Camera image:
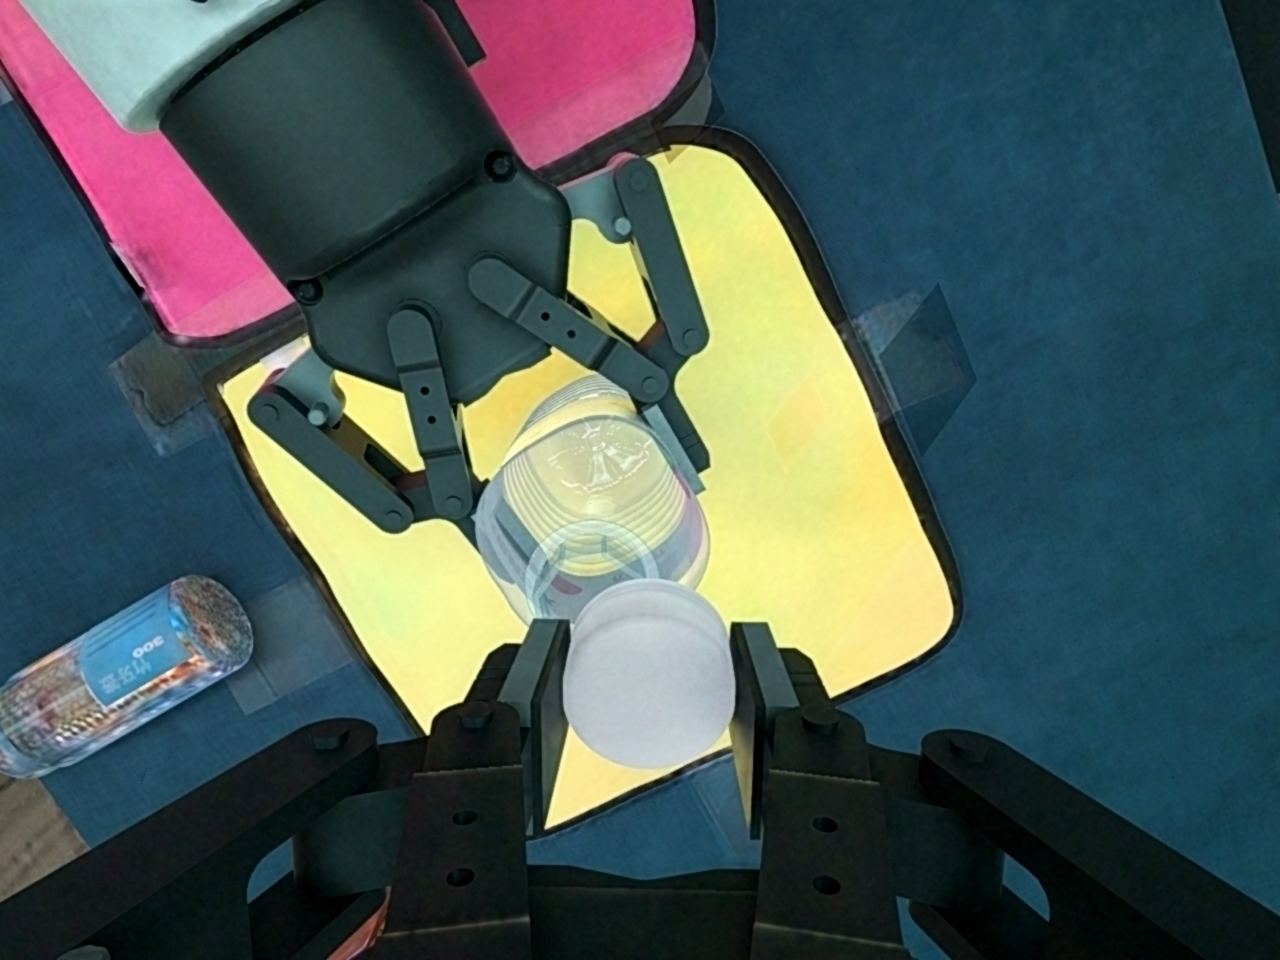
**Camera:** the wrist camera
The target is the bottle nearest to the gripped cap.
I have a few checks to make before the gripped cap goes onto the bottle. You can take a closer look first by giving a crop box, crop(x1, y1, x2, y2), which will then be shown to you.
crop(370, 430, 800, 860)
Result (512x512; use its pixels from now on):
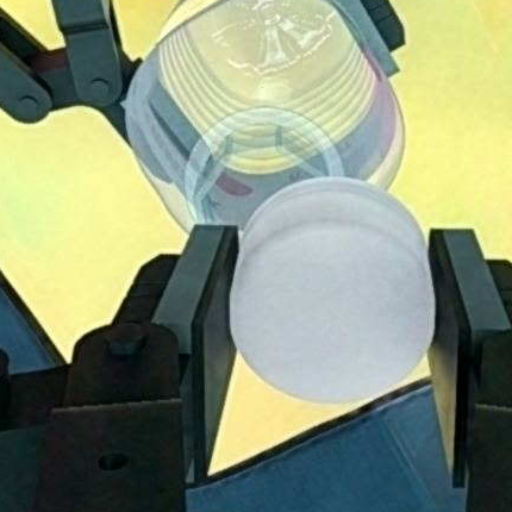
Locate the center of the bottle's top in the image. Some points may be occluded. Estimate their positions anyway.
(264, 213)
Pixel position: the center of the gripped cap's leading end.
(333, 263)
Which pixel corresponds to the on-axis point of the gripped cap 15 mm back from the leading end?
(332, 313)
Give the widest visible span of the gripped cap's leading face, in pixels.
191 px
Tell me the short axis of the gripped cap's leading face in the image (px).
168 px
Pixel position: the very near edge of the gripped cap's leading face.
(329, 175)
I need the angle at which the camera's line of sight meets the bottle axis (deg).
21°
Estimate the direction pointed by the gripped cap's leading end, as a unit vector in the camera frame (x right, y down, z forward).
[0.02, -0.31, 0.95]
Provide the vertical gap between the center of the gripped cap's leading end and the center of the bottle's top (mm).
16.2 mm
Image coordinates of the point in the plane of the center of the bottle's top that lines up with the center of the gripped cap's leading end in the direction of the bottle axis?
(328, 226)
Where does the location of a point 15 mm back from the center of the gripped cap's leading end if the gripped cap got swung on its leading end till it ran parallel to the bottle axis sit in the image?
(338, 304)
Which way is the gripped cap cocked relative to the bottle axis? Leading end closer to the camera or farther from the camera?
closer
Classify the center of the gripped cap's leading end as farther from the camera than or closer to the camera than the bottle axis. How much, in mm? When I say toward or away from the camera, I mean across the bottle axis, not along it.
farther, 3.1 mm
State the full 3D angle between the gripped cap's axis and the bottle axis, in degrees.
7°
